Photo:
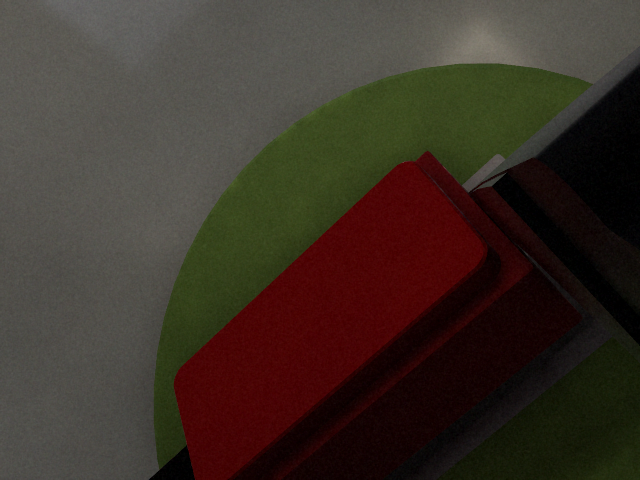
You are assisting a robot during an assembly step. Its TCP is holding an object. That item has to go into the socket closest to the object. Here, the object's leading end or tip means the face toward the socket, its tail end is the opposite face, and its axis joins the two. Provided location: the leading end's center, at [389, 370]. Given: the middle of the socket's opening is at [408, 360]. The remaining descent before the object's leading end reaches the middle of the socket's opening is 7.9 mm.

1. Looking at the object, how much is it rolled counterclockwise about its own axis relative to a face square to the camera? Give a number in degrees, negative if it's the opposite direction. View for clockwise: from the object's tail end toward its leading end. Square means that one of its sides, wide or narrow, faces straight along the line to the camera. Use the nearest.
-26
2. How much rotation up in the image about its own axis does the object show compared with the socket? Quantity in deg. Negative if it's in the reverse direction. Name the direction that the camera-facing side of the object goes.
-2
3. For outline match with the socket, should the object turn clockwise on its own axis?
No
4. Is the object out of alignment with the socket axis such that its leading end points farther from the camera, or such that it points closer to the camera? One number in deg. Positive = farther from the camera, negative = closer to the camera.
-15
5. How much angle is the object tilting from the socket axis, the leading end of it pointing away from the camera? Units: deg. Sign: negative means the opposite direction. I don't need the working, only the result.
-15
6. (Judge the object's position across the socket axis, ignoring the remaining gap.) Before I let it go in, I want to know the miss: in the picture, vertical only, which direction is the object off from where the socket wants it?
Down
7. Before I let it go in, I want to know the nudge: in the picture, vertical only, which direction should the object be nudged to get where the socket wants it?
Up
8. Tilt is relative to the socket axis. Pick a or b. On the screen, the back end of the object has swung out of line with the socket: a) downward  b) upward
b
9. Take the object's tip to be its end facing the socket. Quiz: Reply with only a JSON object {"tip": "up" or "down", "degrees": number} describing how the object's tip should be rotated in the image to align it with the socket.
{"tip": "up", "degrees": 8}
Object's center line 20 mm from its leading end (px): [321, 332]
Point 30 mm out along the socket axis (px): [340, 336]
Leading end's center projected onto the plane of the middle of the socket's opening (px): [404, 375]
